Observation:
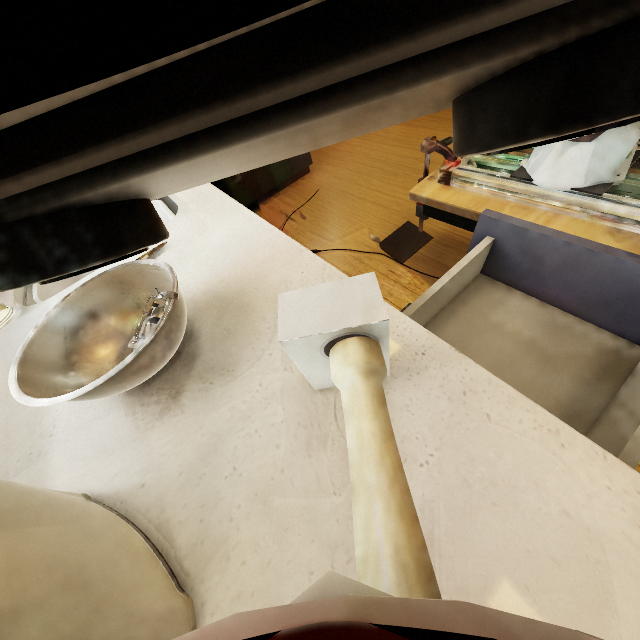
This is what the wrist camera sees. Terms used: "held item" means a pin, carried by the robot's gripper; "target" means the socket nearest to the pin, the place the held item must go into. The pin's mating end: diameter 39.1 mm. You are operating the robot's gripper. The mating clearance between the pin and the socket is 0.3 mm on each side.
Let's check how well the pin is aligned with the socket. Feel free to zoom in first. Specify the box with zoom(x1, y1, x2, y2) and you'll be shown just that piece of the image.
zoom(200, 280, 560, 640)
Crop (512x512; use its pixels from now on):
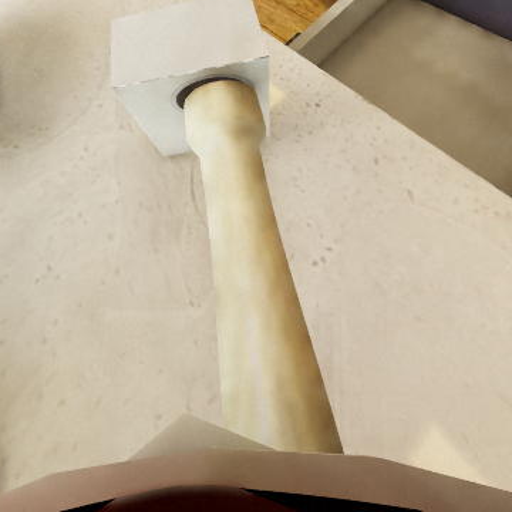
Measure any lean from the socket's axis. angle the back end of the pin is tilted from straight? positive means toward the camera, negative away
+5°
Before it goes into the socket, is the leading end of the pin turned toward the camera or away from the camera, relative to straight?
away
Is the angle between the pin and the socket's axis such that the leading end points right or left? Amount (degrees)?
Right, 1 degree
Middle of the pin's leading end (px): x=220, y=99
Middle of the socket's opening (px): x=212, y=96
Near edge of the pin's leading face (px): x=216, y=79
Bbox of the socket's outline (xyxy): [176, 77, 249, 113]
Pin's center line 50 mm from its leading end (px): x=237, y=196
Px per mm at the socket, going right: 1.9
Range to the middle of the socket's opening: 18.9 cm
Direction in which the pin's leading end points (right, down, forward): [-0.06, -0.76, 0.65]
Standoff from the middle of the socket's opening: 0.37 cm
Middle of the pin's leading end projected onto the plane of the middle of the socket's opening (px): x=219, y=93
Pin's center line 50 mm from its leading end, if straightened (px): x=239, y=199
